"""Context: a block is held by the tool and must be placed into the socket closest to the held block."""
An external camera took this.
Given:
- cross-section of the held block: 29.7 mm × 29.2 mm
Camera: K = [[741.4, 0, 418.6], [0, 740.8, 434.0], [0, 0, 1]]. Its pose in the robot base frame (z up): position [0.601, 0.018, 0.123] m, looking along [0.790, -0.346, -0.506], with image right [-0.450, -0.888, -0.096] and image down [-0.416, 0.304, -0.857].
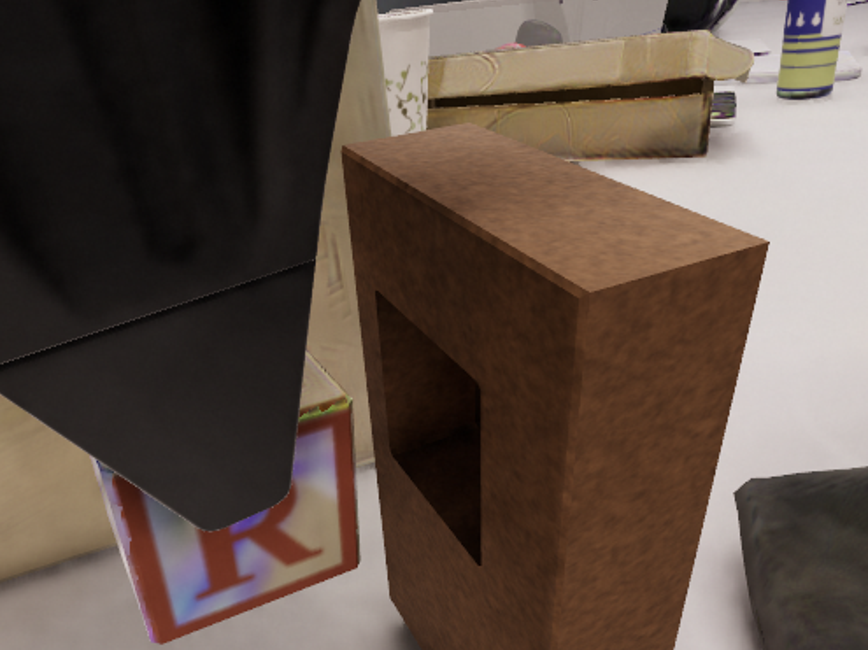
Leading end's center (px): [316, 435]
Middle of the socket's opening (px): [426, 425]
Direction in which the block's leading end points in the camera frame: [0.87, -0.27, 0.41]
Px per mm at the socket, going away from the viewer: 2.3
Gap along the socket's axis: 16.2 mm
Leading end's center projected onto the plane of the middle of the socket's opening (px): [415, 404]

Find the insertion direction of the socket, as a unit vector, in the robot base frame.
[-0.02, -1.00, 0.00]

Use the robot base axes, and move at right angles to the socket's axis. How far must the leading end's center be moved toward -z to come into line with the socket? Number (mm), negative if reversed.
+2.0

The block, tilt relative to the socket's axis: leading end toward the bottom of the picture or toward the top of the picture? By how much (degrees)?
Down, 0.8°

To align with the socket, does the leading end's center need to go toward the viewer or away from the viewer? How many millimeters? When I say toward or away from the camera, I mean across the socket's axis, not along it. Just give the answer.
Toward, 2.1 mm

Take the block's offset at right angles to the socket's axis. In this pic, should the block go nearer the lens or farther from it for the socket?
Nearer

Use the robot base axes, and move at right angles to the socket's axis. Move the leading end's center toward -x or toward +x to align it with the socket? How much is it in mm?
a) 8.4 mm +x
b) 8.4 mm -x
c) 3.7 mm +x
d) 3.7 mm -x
d

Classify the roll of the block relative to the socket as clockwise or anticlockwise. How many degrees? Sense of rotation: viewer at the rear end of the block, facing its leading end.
Clockwise, 0.5°

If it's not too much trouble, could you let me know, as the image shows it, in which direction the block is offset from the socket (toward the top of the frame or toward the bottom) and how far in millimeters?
Toward the top of the frame, 3.6 mm

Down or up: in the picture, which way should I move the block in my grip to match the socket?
down

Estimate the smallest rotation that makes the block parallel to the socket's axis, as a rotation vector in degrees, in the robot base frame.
[-3, 0, -4]

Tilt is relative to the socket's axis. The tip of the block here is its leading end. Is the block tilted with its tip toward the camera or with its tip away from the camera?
It's tilted 4.9° with its tip away from the camera.

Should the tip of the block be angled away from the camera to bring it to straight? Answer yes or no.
no
